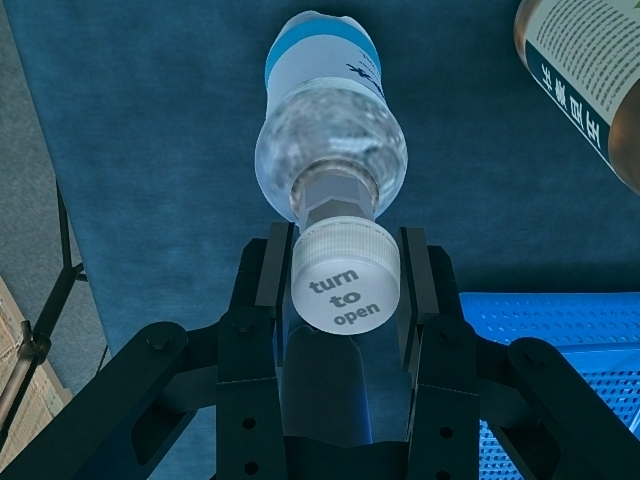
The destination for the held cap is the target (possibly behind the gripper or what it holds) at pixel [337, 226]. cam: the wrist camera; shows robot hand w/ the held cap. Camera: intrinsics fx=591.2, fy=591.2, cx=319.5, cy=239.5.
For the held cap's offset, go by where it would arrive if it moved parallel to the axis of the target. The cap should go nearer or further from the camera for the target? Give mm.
Further, 8 mm.
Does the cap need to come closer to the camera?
No.
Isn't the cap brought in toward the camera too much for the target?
Yes
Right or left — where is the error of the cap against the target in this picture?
Right
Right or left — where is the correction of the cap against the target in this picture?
Left
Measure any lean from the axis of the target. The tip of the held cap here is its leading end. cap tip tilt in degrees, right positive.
4
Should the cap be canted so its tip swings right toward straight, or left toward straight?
Left
